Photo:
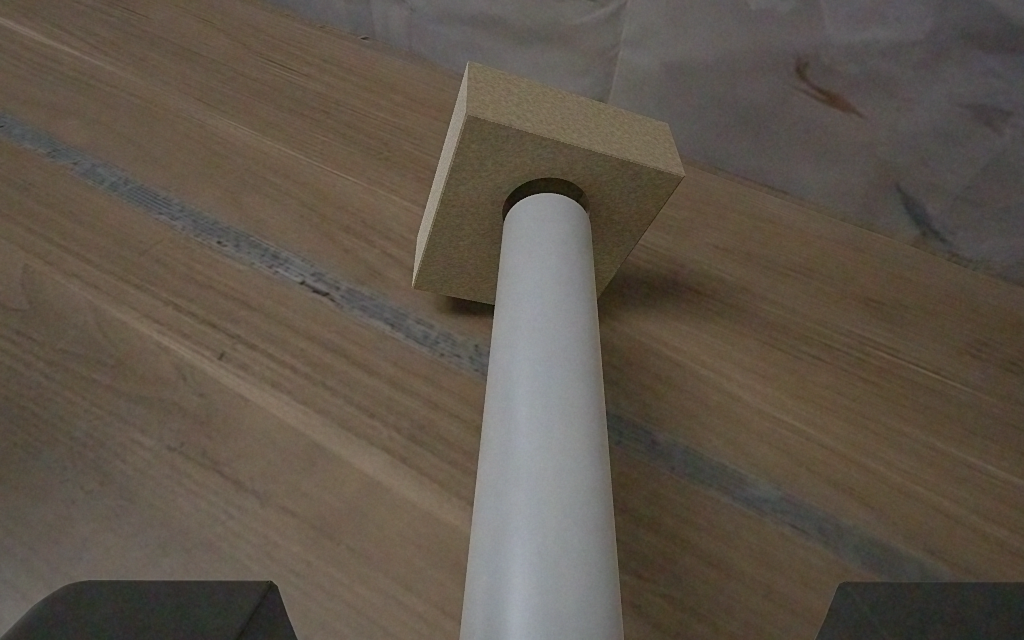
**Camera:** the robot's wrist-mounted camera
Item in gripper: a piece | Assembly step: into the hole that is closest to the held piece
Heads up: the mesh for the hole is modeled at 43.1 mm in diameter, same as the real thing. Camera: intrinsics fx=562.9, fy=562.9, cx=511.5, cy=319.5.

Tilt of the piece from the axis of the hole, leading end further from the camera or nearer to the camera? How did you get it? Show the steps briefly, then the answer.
Leading end at (546, 228)
50 mm back along its center line: (545, 300)
If it were straight, that would be at (554, 310)
The difference has a component of 10.0 px nearer to the camera
At about 1.51 px/mm, that's 10.0 / 1.51 = 6.6 mm
Its tail end leans asin(6.6 / 50) = 8° that way, so its leading end points further from the camera
Final answer: Further
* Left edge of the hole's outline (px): (502, 218)
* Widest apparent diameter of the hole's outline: 88 px
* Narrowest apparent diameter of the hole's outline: 67 px
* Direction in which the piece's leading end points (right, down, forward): [0.05, -0.71, 0.71]
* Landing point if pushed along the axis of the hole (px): (545, 212)
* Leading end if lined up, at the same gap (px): (547, 229)
